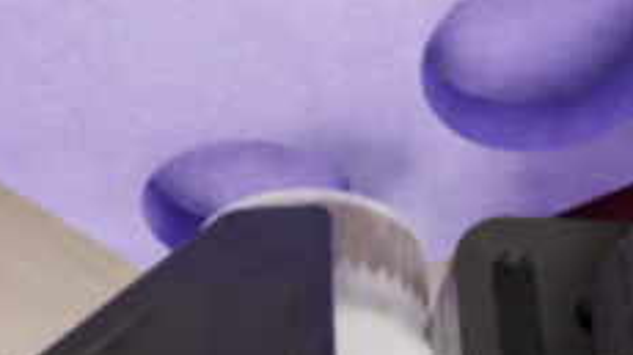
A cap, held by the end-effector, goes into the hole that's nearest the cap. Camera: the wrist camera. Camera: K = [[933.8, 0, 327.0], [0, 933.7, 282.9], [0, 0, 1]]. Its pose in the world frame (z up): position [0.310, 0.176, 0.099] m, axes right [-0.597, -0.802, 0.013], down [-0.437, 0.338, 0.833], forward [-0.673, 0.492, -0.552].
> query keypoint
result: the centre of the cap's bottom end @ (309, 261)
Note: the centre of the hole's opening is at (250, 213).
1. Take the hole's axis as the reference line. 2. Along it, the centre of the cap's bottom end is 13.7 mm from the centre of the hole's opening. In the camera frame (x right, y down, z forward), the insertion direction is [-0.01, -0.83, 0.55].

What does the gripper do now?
Move the cap 8.3 mm left and 7.7 mm away from the camera. Then guide it straight in.
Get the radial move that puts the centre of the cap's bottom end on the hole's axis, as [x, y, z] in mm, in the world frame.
[-0.6, 11.3, 0.0]
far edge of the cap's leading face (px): (305, 323)
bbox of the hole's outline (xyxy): [140, 140, 357, 273]
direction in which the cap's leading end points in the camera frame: [0.01, -0.83, 0.56]
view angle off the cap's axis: 55°
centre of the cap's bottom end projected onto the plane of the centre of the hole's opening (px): (309, 180)
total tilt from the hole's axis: 1°
